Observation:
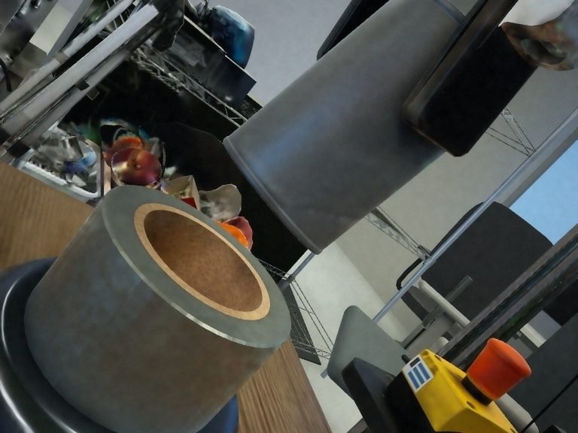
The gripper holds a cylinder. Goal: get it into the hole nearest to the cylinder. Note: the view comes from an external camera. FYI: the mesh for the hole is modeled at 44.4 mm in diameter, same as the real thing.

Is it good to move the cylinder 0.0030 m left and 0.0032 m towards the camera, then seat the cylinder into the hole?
Not yet. That move goes the wrong way. Tilt the cylinder's tail end 10 deg left and 6 deg towards the camera, pivoting on its bottom. Shift the cylinder 0.0030 m left and 0.0032 m away from the camera. Then push it straight in.

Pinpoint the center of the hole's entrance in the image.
(206, 258)

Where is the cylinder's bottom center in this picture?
(271, 198)

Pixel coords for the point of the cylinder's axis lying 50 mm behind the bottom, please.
(408, 85)

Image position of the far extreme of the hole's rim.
(222, 240)

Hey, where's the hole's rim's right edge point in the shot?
(261, 303)

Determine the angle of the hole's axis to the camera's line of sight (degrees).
68 deg

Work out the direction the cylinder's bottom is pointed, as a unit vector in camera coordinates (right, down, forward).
[-0.77, 0.63, 0.09]

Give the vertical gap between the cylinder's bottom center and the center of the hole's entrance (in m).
0.0281 m

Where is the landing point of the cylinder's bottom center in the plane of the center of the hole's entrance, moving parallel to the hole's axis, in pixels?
(211, 267)
